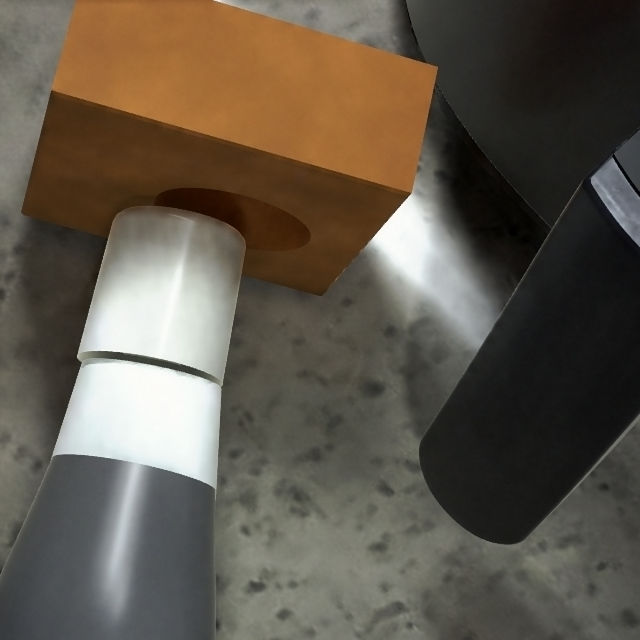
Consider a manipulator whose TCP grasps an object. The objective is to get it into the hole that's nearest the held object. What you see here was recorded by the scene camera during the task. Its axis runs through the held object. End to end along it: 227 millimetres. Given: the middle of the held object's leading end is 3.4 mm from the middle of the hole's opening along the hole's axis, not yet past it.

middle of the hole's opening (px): (232, 220)
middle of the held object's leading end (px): (181, 223)
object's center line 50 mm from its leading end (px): (140, 434)
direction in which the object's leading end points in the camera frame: [0.17, -0.96, 0.23]
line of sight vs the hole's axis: 71°
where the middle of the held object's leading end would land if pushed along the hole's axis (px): (185, 210)
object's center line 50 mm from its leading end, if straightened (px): (131, 429)
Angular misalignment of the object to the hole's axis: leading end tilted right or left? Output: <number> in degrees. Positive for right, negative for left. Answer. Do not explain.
-3
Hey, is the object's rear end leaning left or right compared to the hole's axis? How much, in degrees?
right, 3°
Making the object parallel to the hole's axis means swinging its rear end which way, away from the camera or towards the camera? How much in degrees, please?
towards, 4°
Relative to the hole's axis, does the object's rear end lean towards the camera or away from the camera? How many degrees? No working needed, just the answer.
away, 4°
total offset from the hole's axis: 11 mm
